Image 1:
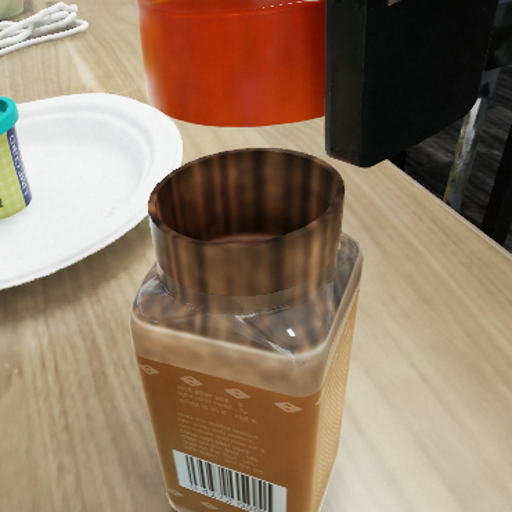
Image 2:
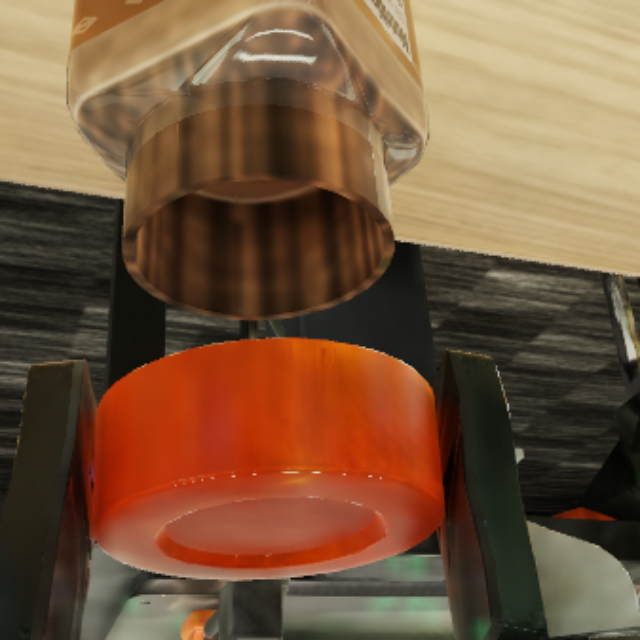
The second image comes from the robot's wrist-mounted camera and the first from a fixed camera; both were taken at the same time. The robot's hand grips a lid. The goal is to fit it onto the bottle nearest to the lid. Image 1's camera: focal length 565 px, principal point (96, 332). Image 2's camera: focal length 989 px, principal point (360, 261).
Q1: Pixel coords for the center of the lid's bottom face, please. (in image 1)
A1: (273, 70)
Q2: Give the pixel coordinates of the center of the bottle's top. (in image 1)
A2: (241, 192)
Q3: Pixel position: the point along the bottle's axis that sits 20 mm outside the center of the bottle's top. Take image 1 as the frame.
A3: (238, 89)
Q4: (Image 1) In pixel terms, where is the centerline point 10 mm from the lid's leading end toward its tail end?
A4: (273, 7)
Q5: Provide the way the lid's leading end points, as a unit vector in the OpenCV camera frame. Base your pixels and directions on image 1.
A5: [0.20, 0.72, 0.66]
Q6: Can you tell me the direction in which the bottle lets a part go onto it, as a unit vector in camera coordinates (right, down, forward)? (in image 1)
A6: [0.20, 0.72, 0.66]
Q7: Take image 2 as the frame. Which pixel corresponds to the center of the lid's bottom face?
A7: (268, 415)
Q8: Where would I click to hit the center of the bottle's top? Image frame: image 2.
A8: (260, 255)
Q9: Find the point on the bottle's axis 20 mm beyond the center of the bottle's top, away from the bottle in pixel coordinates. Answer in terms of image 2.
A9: (264, 387)
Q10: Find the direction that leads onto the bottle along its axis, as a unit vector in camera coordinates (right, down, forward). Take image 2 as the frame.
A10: [-0.08, -0.85, 0.53]
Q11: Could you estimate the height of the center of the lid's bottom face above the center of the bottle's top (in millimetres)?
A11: 20.5 mm
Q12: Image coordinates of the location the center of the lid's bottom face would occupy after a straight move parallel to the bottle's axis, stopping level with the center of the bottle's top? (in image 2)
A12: (263, 283)
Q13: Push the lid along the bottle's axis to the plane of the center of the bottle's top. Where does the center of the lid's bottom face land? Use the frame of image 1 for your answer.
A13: (272, 176)
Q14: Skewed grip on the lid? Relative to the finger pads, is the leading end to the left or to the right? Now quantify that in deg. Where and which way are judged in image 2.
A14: 0°
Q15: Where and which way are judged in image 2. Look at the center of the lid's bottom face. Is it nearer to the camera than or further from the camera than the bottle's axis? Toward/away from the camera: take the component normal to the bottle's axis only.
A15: Further
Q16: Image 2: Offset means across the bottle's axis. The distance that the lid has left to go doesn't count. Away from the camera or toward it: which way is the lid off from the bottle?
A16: away
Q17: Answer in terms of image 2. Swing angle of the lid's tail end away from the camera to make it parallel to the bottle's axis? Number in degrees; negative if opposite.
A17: 0
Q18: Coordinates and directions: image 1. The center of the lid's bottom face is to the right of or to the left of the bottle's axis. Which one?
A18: Right
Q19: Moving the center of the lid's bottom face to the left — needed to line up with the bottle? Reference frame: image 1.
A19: Yes
